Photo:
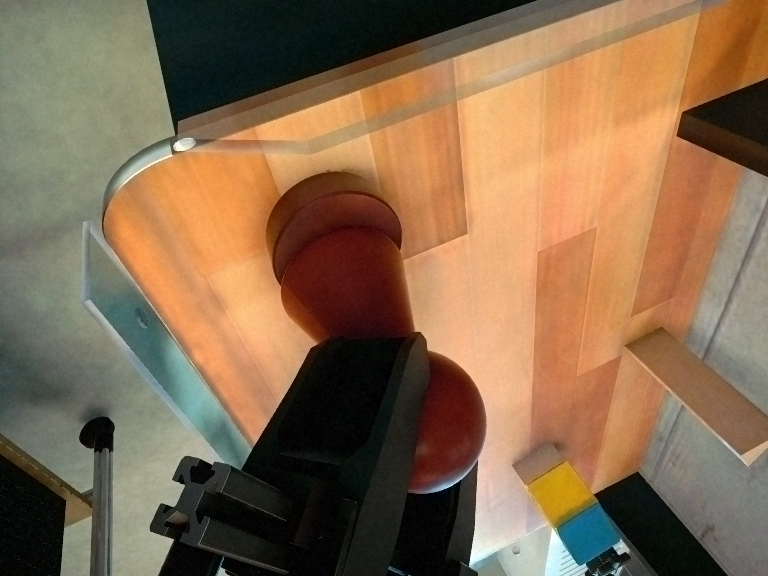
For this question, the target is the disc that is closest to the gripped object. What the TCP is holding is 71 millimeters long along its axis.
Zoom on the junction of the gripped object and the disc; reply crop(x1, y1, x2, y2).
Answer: crop(110, 90, 540, 520)
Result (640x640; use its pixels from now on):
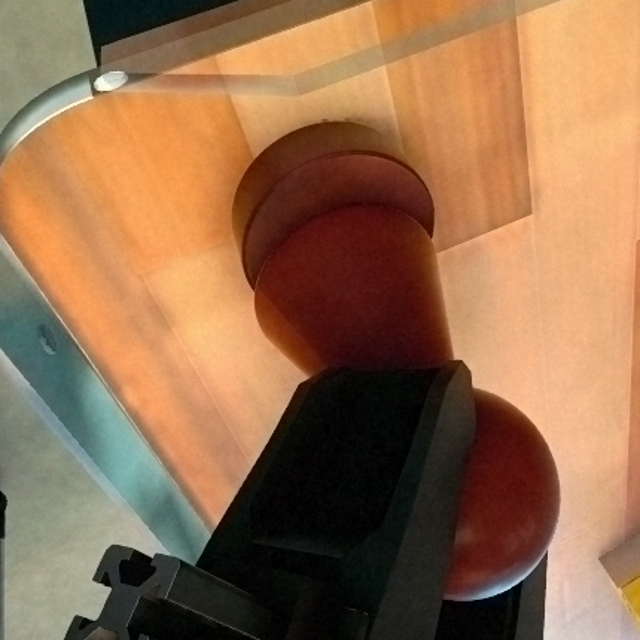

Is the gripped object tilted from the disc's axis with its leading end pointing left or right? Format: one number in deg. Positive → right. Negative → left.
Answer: 0.2

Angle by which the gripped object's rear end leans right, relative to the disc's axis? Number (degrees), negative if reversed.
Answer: -0.2

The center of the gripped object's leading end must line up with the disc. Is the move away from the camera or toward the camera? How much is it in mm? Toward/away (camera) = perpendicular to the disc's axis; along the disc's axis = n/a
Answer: toward, 9.2 mm
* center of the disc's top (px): (344, 244)
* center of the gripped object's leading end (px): (347, 284)
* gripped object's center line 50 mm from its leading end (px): (445, 467)
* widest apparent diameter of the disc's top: 204 px
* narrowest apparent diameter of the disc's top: 160 px
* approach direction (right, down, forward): [-0.37, -0.59, 0.71]
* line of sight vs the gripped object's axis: 40.9°
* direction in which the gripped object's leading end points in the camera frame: [-0.37, -0.59, 0.72]
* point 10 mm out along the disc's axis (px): (361, 273)
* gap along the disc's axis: 0.5 mm
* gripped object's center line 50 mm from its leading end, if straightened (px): (447, 469)
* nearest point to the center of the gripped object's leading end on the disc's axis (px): (345, 246)
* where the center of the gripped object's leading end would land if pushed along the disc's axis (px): (346, 283)
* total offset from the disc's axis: 9.8 mm
